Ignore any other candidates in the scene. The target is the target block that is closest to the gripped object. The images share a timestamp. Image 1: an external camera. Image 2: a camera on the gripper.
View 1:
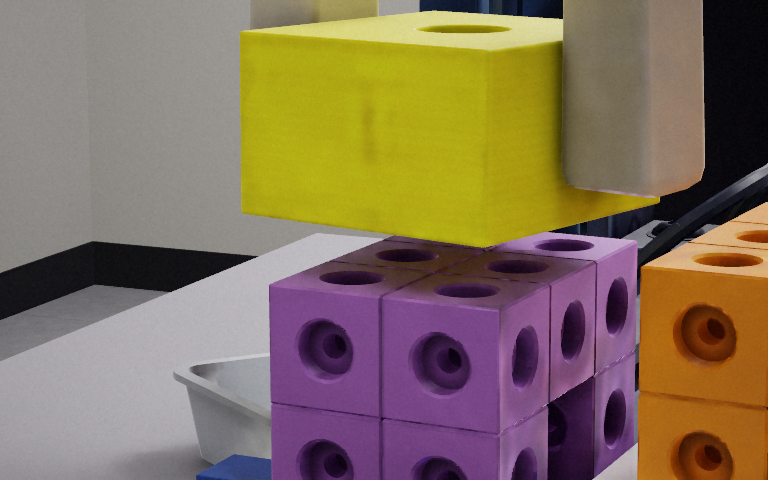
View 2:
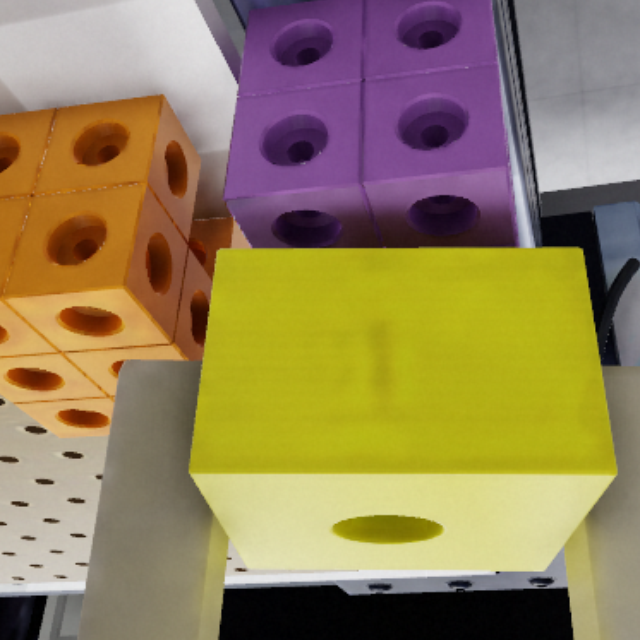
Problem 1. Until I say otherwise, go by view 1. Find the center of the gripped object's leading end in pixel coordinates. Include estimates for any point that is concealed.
[453, 208]

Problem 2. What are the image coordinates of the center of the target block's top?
[461, 260]

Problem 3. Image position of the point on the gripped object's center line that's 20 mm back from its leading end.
[454, 88]

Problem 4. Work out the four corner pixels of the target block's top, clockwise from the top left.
[265, 283], [428, 220], [640, 239], [501, 309]

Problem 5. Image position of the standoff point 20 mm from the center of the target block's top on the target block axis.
[461, 143]

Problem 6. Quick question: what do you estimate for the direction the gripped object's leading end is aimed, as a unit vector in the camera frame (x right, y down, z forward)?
[0.00, 0.98, 0.18]

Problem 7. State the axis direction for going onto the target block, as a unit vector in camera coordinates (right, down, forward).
[0.01, 0.98, 0.20]

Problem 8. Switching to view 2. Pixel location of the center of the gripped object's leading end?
[396, 331]

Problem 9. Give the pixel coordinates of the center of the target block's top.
[397, 287]

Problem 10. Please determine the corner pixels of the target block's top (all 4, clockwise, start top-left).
[218, 199], [509, 167], [532, 354], [320, 370]

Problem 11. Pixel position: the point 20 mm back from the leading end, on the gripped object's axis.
[398, 458]

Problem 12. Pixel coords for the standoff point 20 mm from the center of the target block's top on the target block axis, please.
[398, 402]

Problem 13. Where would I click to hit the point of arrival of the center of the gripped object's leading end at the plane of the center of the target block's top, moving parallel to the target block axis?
[396, 280]

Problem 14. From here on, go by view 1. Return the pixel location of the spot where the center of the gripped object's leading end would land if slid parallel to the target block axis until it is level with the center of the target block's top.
[453, 263]

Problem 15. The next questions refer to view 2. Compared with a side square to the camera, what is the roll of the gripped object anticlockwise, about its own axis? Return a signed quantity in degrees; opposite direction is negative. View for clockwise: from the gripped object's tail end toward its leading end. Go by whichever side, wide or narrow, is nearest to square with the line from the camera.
-1

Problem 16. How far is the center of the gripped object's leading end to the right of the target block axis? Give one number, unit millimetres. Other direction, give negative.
0

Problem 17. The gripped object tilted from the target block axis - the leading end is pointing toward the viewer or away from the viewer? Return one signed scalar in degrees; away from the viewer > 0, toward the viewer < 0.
-1

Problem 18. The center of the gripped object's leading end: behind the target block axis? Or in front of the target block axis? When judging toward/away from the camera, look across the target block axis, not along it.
in front

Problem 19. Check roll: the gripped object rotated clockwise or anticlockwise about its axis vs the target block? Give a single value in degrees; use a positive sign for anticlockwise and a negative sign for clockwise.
-11

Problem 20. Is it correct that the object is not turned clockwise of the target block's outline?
No
